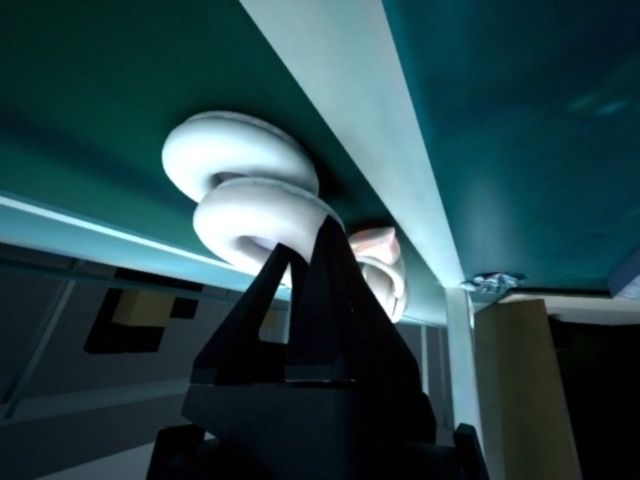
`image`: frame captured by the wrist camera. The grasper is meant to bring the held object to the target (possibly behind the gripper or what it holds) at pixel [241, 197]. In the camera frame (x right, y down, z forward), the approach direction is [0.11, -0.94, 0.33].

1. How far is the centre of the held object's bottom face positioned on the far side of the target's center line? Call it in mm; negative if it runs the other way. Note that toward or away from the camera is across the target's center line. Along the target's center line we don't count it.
2.0

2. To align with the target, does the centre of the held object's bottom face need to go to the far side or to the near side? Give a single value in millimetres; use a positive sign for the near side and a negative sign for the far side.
2.0

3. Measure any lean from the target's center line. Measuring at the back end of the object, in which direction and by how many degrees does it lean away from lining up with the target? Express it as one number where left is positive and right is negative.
+7°

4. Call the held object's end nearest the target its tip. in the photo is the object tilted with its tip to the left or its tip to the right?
right

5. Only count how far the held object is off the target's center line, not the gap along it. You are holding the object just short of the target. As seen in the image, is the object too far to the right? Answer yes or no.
Yes

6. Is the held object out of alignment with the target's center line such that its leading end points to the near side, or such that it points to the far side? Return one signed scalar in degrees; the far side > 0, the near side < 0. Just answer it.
7

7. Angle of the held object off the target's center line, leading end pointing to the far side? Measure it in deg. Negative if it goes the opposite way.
7
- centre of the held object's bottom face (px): (279,224)
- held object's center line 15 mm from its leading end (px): (273,243)
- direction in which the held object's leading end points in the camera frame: [0.20, -0.86, 0.47]
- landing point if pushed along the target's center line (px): (282,209)
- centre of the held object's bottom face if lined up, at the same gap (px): (237,213)
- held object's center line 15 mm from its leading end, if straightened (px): (275,245)
